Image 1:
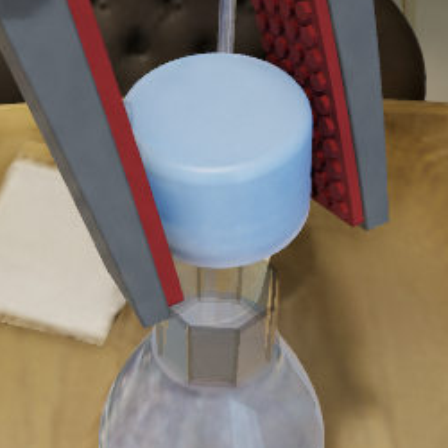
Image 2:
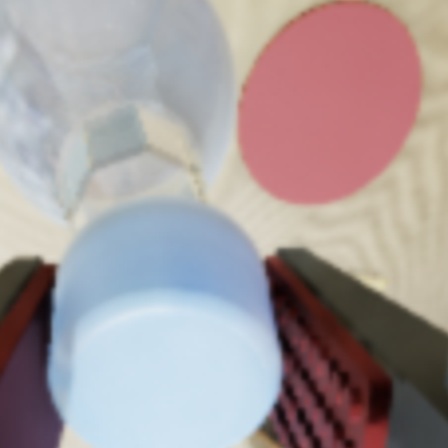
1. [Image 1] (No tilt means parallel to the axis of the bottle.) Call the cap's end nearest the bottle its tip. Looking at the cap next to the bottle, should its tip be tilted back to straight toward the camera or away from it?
Its tip should be tilted back toward the camera.
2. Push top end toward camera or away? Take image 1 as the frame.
away
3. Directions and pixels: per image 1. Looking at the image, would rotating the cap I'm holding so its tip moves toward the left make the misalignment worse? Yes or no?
No
